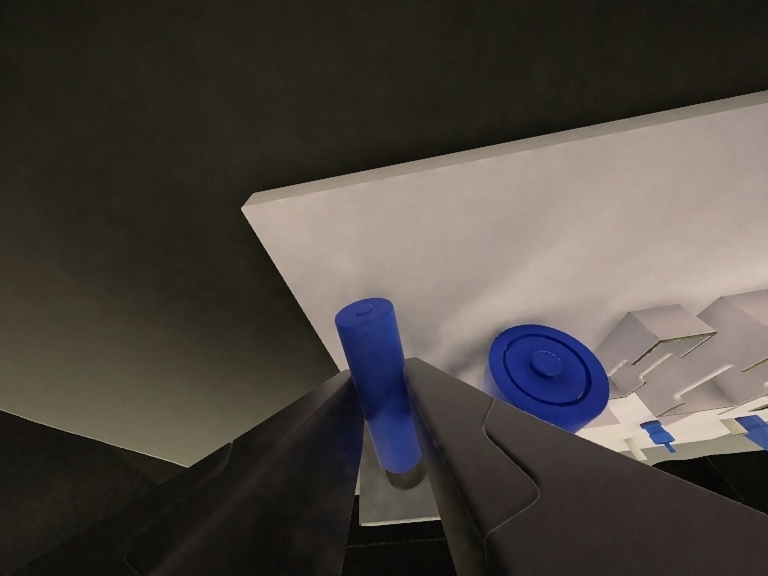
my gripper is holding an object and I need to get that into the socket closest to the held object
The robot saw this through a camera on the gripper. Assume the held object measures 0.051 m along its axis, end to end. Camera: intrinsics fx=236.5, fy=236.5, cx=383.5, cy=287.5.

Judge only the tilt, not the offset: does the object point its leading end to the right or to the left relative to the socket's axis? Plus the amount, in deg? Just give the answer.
2° right
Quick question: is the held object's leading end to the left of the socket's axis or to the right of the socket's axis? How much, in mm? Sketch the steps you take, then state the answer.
Leading end at (399, 449), socket at (403, 456)
Gap along the axis ≈ 10.6 mm
Pushed straight in, it lands at (403, 456)
Its miss has a component of 0.5 px to the right
Scale that way ≈ 2.88 px/mm
Offset = 0.5 / 2.88 = 0.2 mm
=> 0.2 mm right
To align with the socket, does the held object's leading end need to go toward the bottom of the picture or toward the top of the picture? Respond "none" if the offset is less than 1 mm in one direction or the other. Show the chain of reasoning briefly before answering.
Leading end at (399, 449), socket at (403, 456)
Gap along the axis ≈ 10.6 mm
Pushed straight in, it lands at (403, 456)
Its miss has a component of 0.5 px toward the top of the picture
Scale that way ≈ 3.51 px/mm
Offset = 0.5 / 3.51 = 0.1 mm
=> none
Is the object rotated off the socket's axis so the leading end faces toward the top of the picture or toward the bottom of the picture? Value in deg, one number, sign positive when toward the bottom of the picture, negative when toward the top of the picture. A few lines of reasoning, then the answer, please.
Leading end at (399, 449)
50 mm back along its center line: (363, 310)
If it were straight, that would be at (362, 380)
The difference has a component of 79.9 px toward the top of the picture
At about 4.21 px/mm, that's 79.9 / 4.21 = 19.0 mm
Its tail end leans asin(19.0 / 50) = 22° that way, so its leading end points toward the bottom of the picture
=> 22
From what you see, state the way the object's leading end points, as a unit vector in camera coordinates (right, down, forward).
[0.20, 0.91, 0.36]
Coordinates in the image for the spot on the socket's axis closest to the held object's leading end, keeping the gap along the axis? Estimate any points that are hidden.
(399, 449)
